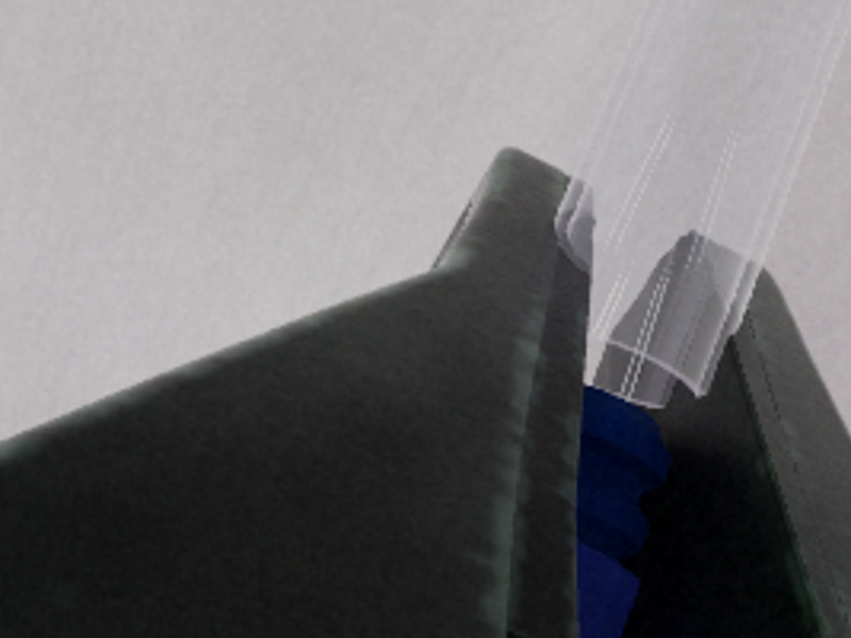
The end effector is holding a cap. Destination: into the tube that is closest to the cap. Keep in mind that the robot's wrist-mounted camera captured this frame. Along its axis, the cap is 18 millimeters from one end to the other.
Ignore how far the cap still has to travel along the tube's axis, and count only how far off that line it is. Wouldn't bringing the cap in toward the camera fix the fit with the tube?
Yes
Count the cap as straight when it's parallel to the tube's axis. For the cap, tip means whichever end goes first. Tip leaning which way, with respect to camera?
Away from the camera.
